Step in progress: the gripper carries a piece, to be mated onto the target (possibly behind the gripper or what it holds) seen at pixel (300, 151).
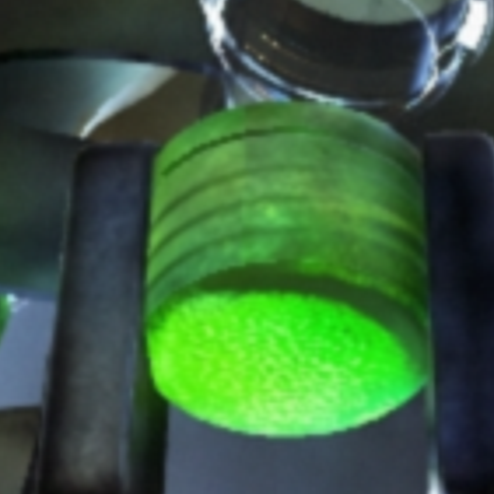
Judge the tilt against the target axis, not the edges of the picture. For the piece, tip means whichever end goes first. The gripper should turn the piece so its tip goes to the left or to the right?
So the tip goes to the right.

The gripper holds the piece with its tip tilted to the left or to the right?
The tip is tilted to the left.

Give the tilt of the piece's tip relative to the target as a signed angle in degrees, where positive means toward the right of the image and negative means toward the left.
-12°
